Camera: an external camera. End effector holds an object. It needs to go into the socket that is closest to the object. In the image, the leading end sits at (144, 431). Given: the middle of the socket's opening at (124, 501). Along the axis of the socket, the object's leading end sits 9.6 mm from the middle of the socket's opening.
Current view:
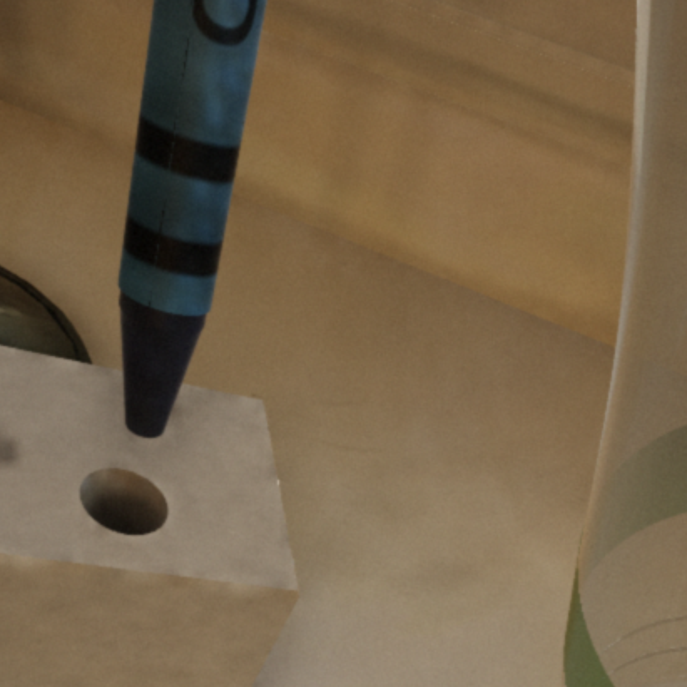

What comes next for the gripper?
Swing the object's back end 7 deg right and 16 deg to the near side, pivoting on its leading end. Then slide it straight in.
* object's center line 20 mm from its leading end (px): (179, 202)
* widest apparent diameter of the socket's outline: 92 px
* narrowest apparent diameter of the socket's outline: 62 px
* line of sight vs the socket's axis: 46 deg
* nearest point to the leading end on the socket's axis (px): (145, 429)
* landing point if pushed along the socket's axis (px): (122, 503)
